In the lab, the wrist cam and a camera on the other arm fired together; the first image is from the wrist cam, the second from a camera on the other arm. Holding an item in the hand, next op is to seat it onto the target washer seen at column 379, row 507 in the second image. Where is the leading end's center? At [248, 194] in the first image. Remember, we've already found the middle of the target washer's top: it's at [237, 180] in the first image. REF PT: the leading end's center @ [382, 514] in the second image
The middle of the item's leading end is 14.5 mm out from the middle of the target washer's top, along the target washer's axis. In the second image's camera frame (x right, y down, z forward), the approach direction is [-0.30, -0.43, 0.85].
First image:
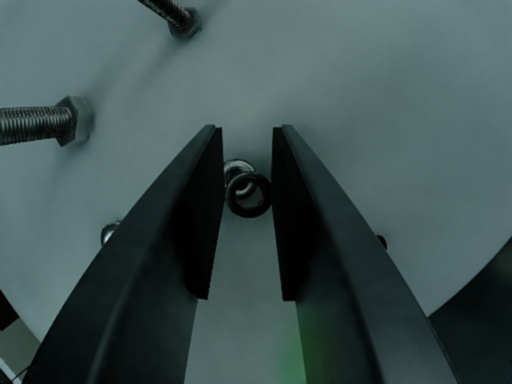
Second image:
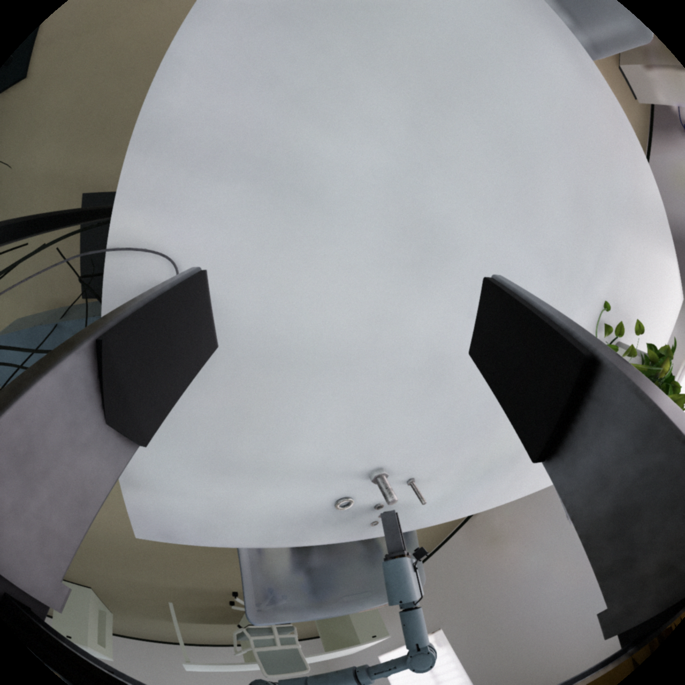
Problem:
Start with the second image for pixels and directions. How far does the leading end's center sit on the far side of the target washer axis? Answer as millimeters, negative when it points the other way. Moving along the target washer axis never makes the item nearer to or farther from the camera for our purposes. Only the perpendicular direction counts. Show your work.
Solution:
The second image: leading end at [382, 514], target washer at [379, 507]
The first image: leading end at [248, 194], target washer at [237, 180]
Let g be the gap along the axis, d the offset away from the second image's camera, and s the offset to the right in the second image
s ≈ -1.6 mm
In the second image it looks 16.9 mm out along the axis: 0.89 g + 0.46 d = 16.9
In the first image it looks 0.0 mm out along the axis: 0.31 g - 0.65 d - 0.7 s = 0.0
Solving: g = 14.5 mm, d = 8.6 mm
=> 8.6
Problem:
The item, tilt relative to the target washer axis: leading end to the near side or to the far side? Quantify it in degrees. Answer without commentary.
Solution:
10 deg to the near side
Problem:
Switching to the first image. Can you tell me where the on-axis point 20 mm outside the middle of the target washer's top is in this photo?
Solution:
[224, 190]
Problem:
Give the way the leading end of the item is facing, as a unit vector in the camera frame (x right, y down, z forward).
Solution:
[-0.01, -0.25, 0.97]
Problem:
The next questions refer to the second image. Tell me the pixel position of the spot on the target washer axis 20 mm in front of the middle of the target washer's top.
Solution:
[383, 515]
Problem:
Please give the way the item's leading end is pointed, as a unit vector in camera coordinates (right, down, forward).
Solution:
[-0.37, -0.56, 0.74]
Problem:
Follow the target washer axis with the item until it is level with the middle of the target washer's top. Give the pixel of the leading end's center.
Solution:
[379, 509]
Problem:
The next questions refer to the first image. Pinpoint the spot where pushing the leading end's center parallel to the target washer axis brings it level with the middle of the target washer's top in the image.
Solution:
[255, 186]
